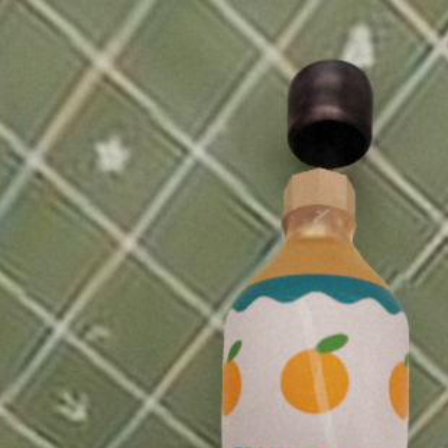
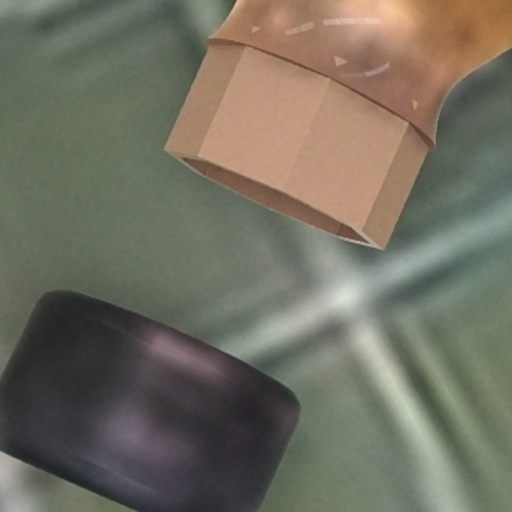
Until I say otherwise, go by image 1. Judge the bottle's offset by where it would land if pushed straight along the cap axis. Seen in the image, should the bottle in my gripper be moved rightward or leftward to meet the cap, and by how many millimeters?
Rightward, 3.2 mm
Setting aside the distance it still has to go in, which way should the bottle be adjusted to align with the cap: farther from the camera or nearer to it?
Farther
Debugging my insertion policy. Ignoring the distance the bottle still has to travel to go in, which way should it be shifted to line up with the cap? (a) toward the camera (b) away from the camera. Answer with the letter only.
b
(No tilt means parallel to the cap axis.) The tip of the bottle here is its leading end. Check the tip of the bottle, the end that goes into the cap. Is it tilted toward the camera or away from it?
Away from it
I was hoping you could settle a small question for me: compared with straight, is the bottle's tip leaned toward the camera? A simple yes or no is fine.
No
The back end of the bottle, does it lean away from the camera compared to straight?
No
